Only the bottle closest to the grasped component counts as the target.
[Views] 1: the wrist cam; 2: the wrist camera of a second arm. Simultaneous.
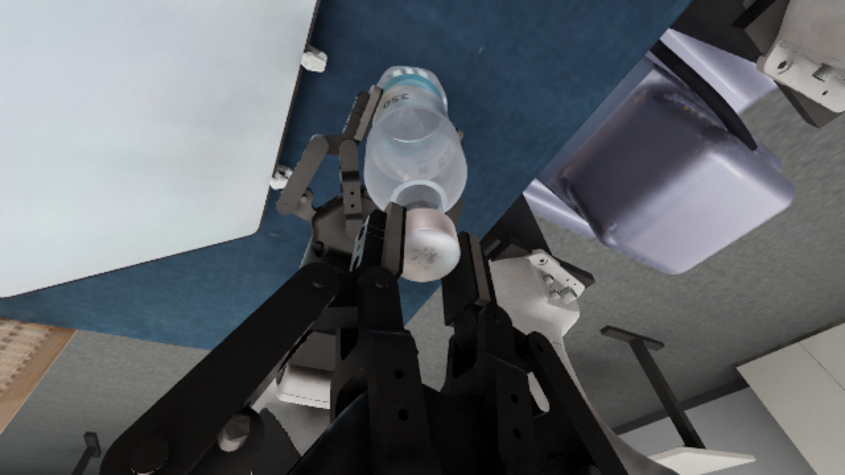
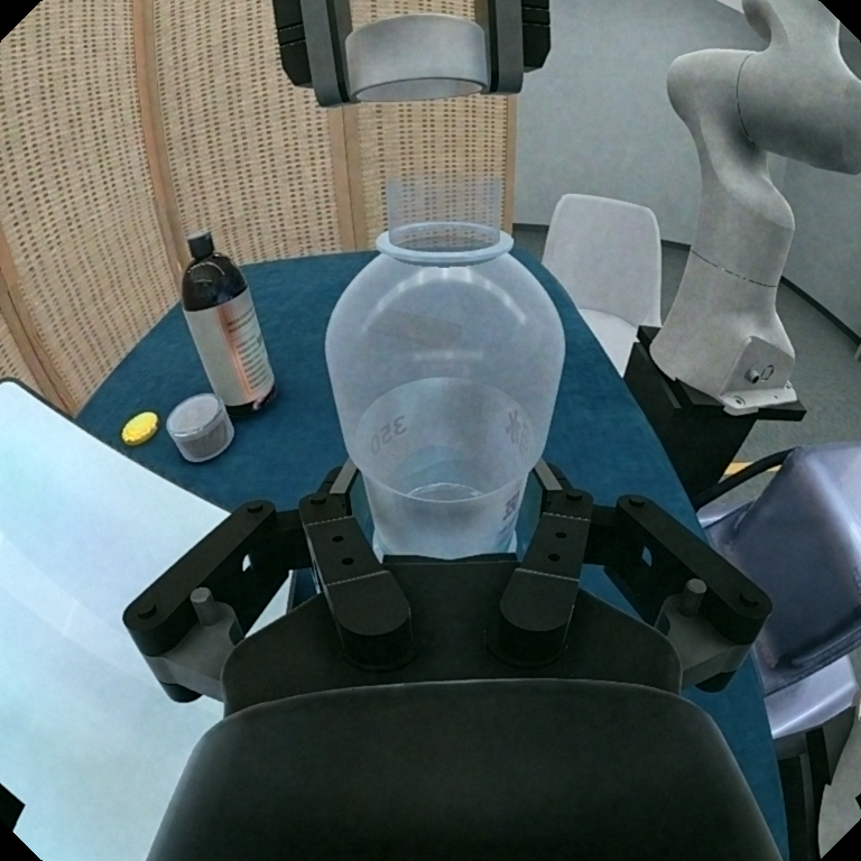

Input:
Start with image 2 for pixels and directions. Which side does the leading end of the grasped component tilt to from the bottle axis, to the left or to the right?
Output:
right
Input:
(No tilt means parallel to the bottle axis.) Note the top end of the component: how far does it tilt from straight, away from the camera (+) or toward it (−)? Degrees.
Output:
5°
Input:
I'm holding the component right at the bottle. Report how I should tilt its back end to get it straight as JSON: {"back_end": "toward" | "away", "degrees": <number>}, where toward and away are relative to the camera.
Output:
{"back_end": "toward", "degrees": 5}
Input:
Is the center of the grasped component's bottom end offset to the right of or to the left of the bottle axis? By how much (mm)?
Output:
left, 4.8 mm
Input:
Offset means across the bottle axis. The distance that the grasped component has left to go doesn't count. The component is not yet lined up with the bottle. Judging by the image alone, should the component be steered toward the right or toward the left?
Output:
Toward the right
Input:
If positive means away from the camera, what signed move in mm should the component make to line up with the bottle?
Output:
-7.6 mm
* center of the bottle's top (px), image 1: [418, 203]
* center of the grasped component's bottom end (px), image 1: [422, 235]
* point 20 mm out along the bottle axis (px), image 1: [421, 228]
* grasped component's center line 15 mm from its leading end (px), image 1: [424, 257]
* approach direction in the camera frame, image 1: [-0.07, -0.69, 0.72]
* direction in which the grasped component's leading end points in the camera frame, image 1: [-0.07, -0.63, 0.78]
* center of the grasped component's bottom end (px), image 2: [419, 91]
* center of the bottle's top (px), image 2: [444, 236]
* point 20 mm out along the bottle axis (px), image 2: [443, 150]
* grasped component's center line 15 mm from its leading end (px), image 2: [414, 33]
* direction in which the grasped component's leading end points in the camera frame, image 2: [0.07, 0.78, 0.62]
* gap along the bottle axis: 34.3 mm
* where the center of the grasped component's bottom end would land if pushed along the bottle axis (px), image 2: [423, 228]
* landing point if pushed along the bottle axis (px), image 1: [417, 190]
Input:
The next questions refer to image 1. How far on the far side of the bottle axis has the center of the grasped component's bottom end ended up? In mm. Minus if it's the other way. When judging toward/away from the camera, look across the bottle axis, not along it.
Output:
-8.9
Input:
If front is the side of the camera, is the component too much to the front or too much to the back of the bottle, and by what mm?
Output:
Too much to the front, 8.9 mm.
